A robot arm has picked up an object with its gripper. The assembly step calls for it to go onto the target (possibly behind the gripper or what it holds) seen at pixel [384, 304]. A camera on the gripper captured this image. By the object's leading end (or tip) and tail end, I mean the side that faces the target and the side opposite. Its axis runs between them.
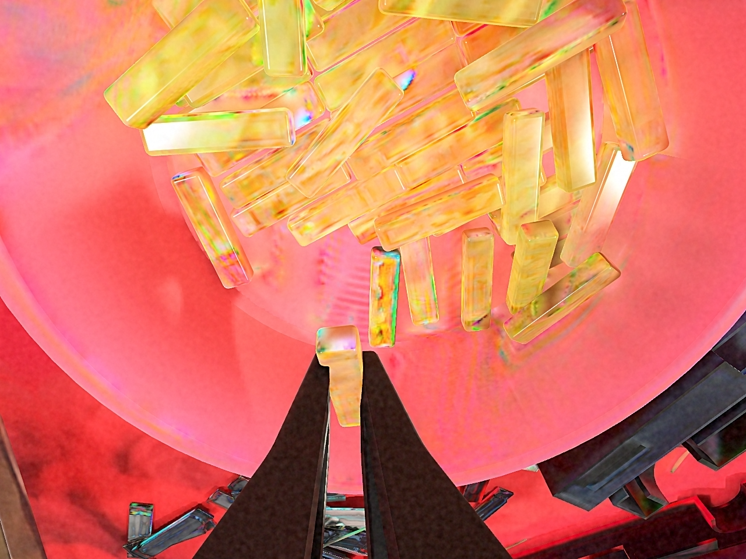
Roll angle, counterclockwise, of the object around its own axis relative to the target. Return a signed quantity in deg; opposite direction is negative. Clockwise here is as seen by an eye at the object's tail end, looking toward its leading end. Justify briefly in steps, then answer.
Across its leading end, its midline runs from [329, 370] to [365, 366]
Matched to the target, that would run from [328, 368] to [365, 367]
So it's rolled about 8° counterclockwise
Answer: 8
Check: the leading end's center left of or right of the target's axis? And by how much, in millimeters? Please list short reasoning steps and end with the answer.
Leading end at [347, 368], target at [384, 304]
Gap along the axis ≈ 35.5 mm
Pushed straight on, it lands at [345, 295]
Its miss has a component of 38.0 px left
Scale that way ≈ 3.06 px/mm
Offset = 38.0 / 3.06 = 12.4 mm
Answer: Left, 12.4 mm
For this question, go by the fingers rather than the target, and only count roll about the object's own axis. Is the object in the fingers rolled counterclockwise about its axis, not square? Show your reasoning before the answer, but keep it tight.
Across its leading end, its midline runs from [329, 370] to [365, 366]
Square in the fingers, that would run from [328, 368] to [365, 368]
So it's rolled about 9° counterclockwise
Answer: Yes
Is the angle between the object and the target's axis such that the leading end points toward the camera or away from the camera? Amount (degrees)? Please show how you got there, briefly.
If it were straight, the object would be seen about 41° from end-on
It's seen about 58° from end-on
Its tail end leans 58 - 41 = 17° away from the camera, so its leading end points toward the camera
Answer: Toward, 17°
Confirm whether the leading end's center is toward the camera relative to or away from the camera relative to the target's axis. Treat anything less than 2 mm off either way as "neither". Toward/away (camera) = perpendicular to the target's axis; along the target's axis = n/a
Toward
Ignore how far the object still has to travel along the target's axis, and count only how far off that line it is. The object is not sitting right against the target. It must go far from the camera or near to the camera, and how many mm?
Far from the camera, by 5.0 mm.
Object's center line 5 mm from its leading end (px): [347, 386]
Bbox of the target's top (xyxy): [369, 253, 401, 349]
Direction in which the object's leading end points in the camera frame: [-0.06, -0.72, 0.69]
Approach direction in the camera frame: [-0.07, -0.48, 0.88]
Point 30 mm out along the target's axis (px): [395, 364]
